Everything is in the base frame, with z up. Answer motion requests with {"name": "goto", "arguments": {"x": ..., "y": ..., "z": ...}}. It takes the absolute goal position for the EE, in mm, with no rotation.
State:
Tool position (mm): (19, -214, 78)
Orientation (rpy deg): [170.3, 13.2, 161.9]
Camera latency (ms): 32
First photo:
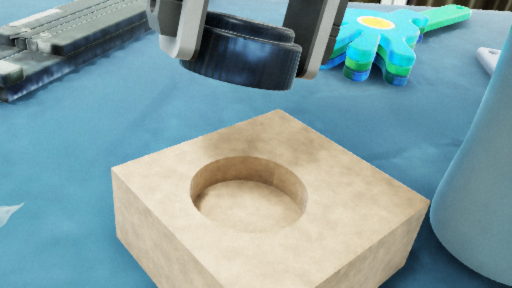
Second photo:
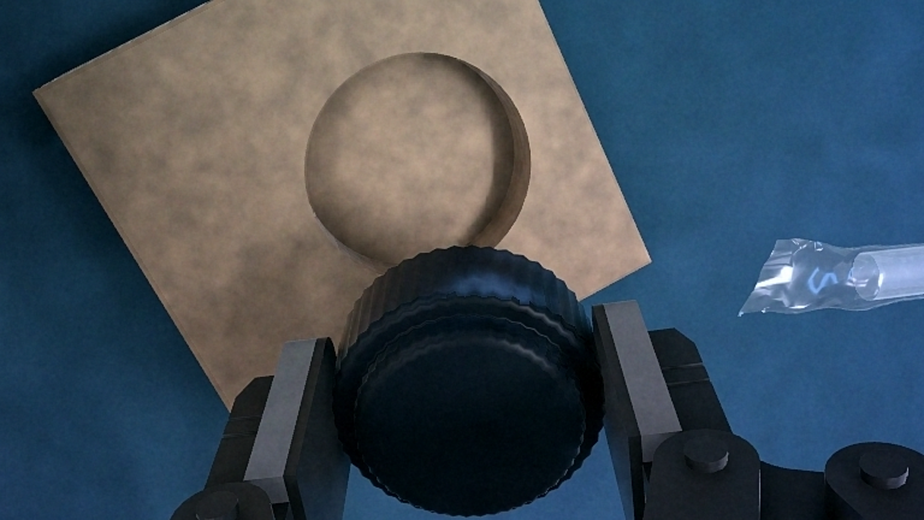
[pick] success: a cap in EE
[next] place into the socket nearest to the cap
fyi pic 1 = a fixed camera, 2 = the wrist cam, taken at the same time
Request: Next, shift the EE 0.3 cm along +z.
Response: {"name": "goto", "arguments": {"x": 19, "y": -214, "z": 81}}
